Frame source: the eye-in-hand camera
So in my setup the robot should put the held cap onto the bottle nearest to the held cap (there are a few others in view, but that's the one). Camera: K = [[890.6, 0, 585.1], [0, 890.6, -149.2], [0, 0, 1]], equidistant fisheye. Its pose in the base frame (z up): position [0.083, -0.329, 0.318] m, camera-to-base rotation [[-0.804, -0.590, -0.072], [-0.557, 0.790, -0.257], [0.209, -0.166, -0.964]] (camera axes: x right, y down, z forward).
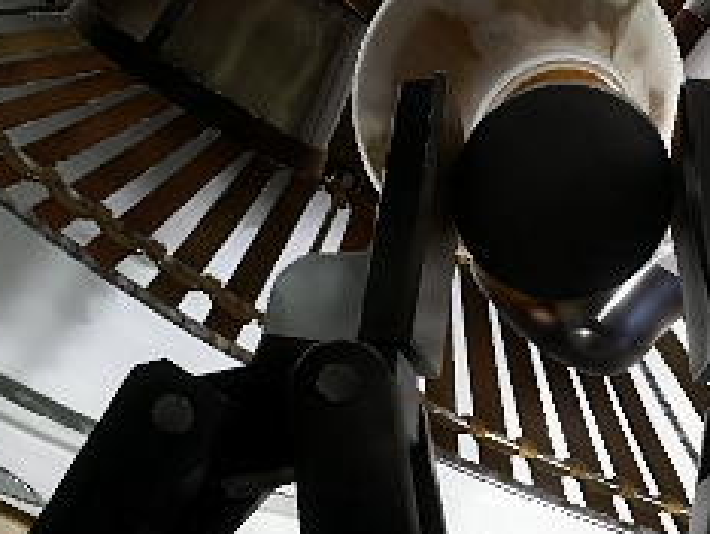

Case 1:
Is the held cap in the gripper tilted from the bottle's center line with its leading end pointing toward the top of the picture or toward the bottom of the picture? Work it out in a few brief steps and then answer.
Leading end at [567, 181]
10 mm back along its center line: [564, 190]
If it were straight, that would be at [581, 195]
The difference has a component of 5.5 px toward the top of the picture
At about 7.25 px/mm, that's 5.5 / 7.25 = 0.8 mm
Its rear end leans asin(0.8 / 10) = 5° that way, so its leading end points toward the bottom of the picture
Answer: down

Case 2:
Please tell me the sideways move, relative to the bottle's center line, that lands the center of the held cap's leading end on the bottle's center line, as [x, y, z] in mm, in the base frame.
[2.3, -4.1, 0.0]

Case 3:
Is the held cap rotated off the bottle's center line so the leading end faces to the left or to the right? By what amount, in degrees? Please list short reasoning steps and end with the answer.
Leading end at [567, 181]
10 mm back along its center line: [564, 190]
If it were straight, that would be at [581, 195]
The difference has a component of 16.6 px to the left
At about 7.47 px/mm, that's 16.6 / 7.47 = 2.2 mm
Its rear end leans asin(2.2 / 10) = 13° that way, so its leading end points to the right
Answer: right, 13°

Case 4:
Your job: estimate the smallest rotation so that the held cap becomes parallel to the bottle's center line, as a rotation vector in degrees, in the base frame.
[4, -13, 0]

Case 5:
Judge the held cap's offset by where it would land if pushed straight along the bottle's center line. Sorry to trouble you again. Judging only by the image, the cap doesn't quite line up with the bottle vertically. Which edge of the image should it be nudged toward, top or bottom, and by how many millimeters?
Top, 4.7 mm

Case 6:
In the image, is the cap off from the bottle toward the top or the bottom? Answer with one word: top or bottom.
bottom

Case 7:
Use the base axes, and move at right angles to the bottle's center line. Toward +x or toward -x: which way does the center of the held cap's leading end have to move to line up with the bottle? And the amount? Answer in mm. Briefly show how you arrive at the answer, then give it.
Move to the right ≈ 0.4 mm, along [-0.82, -0.57, 0.00]
Move toward the bottom of the picture ≈ -4.7 mm, along [-0.57, 0.82, 0.00]
x: 0.4 × -0.82 + -4.7 × -0.57 = 2.4 mm
Answer: +x, 2.4 mm

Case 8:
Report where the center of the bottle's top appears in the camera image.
[563, 144]

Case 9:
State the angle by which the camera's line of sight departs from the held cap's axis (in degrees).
7°

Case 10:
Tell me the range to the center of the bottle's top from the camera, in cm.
13.4 cm

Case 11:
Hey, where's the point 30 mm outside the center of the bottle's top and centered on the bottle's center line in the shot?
[611, 183]

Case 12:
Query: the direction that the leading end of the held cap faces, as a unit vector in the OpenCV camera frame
[0.01, 0.24, 0.97]

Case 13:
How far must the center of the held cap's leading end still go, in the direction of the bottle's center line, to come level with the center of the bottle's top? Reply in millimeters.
Hard to tell when looking along the axis: probably 0 to 13 mm. A look from the side would settle it.

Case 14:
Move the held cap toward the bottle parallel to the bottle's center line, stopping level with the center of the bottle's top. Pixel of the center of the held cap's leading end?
[560, 175]
